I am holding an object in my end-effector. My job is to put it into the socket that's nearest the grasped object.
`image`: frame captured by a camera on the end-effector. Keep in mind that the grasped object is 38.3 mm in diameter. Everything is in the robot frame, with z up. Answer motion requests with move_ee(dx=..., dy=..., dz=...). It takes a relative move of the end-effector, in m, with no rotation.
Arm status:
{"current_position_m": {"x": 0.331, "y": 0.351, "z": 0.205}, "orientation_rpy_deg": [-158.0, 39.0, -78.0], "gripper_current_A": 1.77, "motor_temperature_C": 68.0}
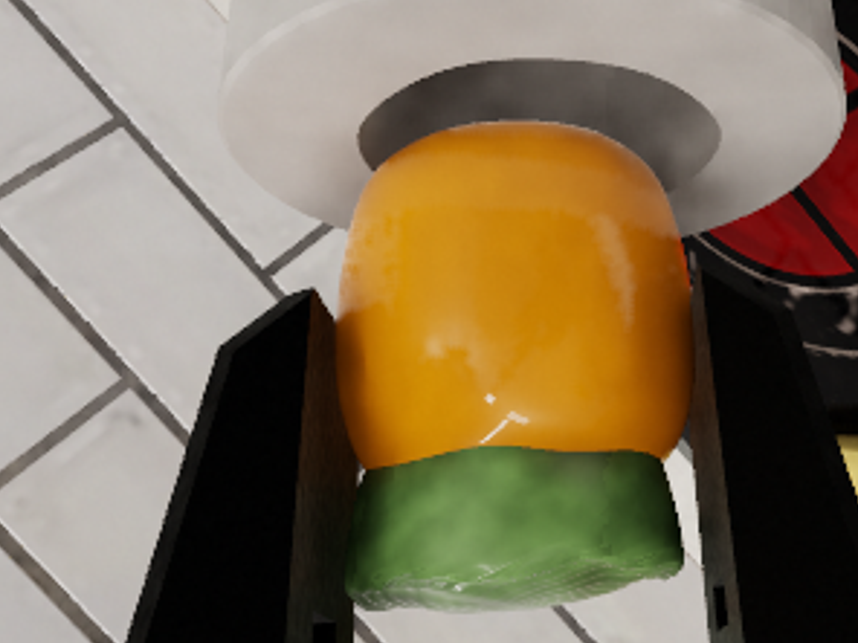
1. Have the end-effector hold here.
move_ee(dx=0.000, dy=0.000, dz=0.000)
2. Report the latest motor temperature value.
68.0 C
